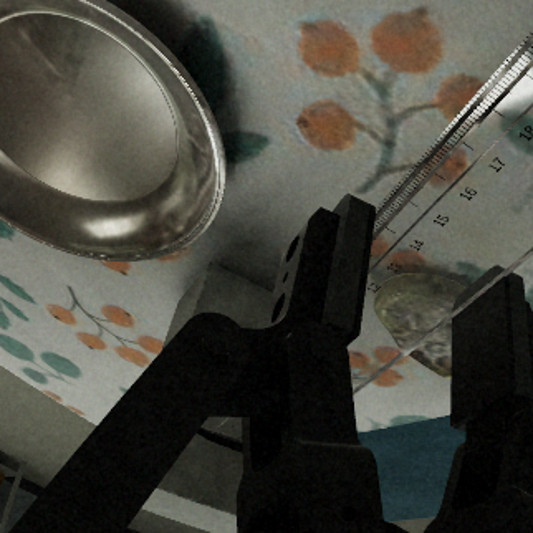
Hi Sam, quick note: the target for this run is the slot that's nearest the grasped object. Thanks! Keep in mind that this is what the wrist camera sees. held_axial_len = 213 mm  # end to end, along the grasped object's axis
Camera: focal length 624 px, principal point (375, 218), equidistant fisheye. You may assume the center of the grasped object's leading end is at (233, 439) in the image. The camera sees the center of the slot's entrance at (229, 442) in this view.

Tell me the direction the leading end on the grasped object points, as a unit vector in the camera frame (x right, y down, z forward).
[-0.50, 0.57, 0.65]

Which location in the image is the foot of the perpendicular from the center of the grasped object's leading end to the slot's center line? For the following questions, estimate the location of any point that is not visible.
(233, 439)

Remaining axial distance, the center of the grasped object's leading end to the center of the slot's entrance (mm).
4.2 mm

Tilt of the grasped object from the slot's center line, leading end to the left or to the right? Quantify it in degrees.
right, 5°

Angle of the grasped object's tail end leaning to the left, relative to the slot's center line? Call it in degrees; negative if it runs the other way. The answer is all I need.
5

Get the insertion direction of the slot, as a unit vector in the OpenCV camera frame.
[-0.58, 0.52, 0.63]

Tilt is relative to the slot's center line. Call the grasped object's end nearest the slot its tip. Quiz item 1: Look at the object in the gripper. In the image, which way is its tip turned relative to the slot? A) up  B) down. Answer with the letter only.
B

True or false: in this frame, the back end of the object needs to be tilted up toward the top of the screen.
False

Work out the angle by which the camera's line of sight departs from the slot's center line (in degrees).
28°

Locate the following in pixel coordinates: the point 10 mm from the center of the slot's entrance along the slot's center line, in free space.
(239, 436)

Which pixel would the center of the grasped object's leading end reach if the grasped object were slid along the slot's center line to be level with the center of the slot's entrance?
(229, 441)

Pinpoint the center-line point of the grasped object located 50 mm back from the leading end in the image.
(279, 396)
